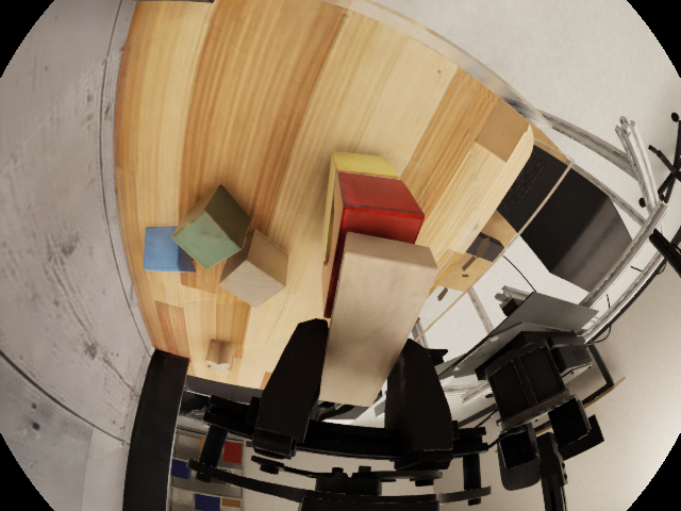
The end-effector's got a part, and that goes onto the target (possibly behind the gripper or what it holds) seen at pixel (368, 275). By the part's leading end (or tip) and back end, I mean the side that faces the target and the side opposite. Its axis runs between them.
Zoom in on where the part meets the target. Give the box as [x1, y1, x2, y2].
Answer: [220, 70, 560, 410]
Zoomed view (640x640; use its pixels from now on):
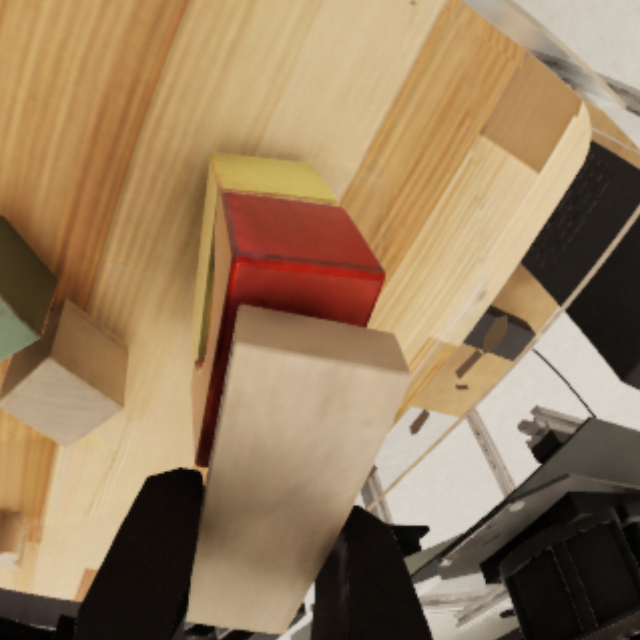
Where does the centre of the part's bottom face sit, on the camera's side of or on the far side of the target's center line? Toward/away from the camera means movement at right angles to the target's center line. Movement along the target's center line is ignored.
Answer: Far side
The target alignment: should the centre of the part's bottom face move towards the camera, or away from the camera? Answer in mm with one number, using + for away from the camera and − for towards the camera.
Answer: -20.6
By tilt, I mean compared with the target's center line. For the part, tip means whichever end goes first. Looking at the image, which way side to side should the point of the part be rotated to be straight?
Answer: Left
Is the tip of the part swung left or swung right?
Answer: It's swung right.
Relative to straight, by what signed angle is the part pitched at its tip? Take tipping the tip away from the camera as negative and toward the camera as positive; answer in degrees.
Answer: -11°
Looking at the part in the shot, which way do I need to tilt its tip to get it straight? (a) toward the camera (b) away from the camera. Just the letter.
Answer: a
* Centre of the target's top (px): (279, 386)
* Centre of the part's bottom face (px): (268, 489)
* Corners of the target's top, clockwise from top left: (233, 255), (391, 273), (307, 471), (193, 469)
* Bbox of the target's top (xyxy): [193, 255, 391, 471]
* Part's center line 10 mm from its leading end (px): (267, 522)
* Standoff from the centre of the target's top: 11.5 mm
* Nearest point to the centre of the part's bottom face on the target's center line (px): (288, 427)
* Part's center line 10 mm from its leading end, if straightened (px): (275, 526)
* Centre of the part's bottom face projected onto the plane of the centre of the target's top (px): (262, 449)
